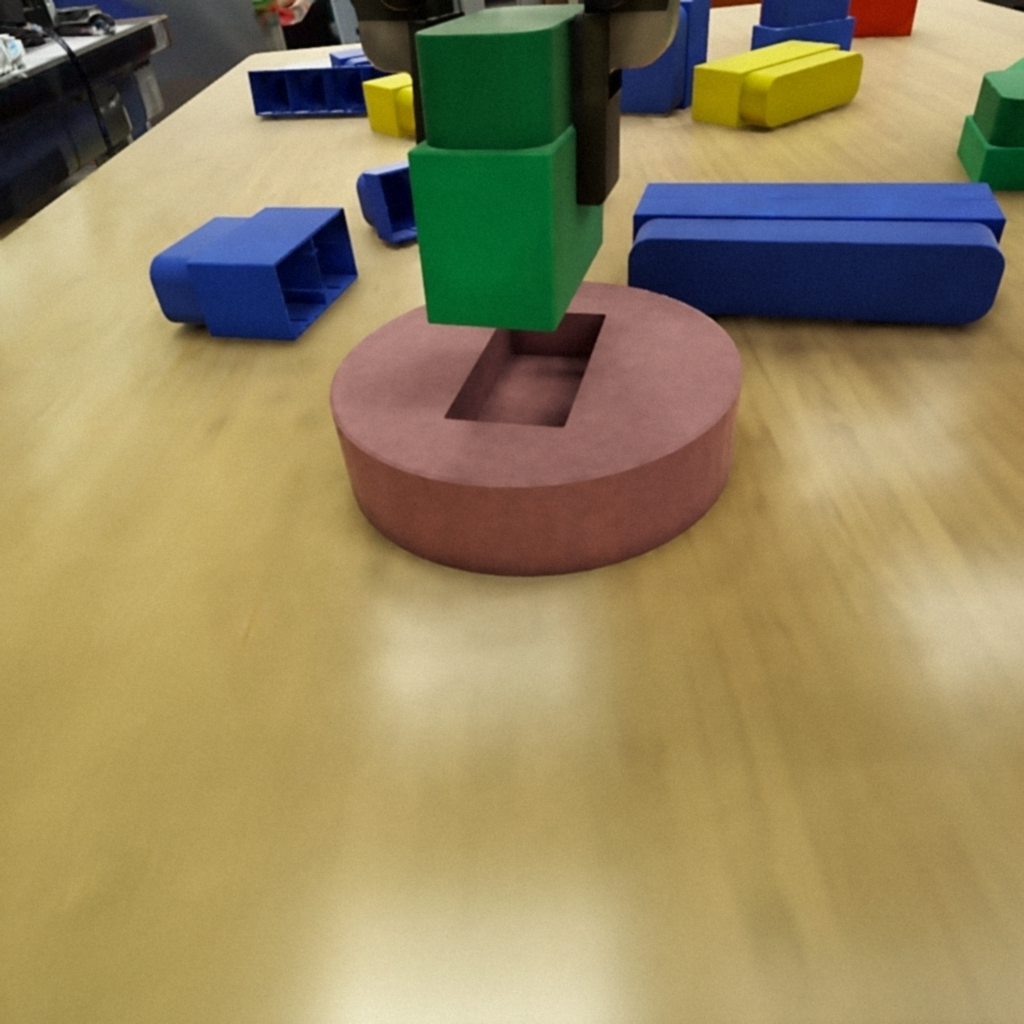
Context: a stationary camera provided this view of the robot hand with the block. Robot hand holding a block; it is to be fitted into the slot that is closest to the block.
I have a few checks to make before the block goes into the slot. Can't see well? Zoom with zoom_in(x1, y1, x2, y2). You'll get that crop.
zoom_in(200, 20, 810, 630)
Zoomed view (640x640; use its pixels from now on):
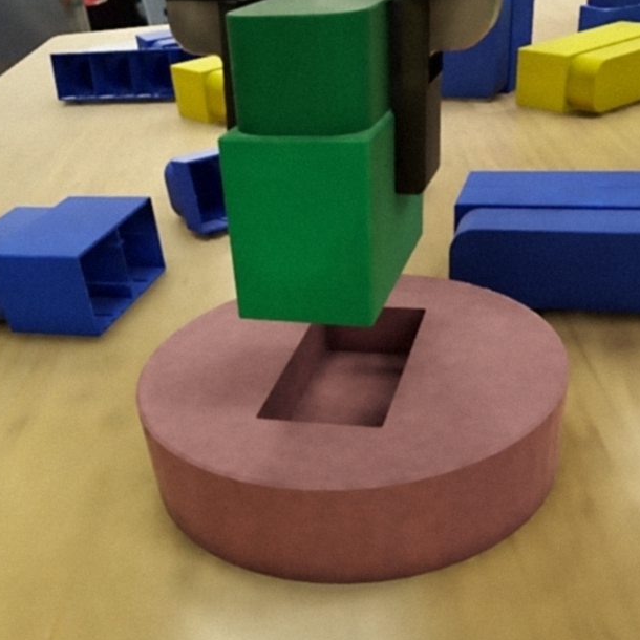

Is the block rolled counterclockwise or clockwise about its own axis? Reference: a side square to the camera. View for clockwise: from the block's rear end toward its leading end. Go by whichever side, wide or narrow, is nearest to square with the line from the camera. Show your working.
Across its leading end, its midline runs from (280, 269) to (401, 274)
Square to the camera, that would run from (277, 275) to (402, 268)
So it's rolled about 16° clockwise
=> clockwise

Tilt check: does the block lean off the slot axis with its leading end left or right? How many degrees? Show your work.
Leading end at (339, 271)
50 mm back along its center line: (329, 42)
If it were straight, that would be at (322, 44)
The difference has a component of 7.7 px right
At about 4.72 px/mm, that's 7.7 / 4.72 = 1.6 mm
Its rear end leans asin(1.6 / 50) = 2° that way, so its leading end points left
=> left, 2 deg

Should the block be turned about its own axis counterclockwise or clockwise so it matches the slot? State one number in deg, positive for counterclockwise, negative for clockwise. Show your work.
Across its leading end, its midline runs from (280, 269) to (401, 274)
Matched to the slot, that would run from (280, 269) to (401, 274)
So it's rolled about 0°
=> 0

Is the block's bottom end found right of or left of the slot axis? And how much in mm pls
left, 0.6 mm

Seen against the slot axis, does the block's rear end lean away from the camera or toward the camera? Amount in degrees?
away, 2 deg

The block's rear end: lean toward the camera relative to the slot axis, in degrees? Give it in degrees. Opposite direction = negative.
-2

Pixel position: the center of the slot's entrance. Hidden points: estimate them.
(348, 358)

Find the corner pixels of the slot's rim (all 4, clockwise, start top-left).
(321, 304), (426, 308), (382, 427), (254, 418)

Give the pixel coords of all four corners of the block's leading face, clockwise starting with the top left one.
(314, 229), (423, 233), (372, 327), (237, 318)

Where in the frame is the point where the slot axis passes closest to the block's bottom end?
(341, 271)

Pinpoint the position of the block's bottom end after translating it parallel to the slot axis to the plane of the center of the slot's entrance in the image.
(346, 358)
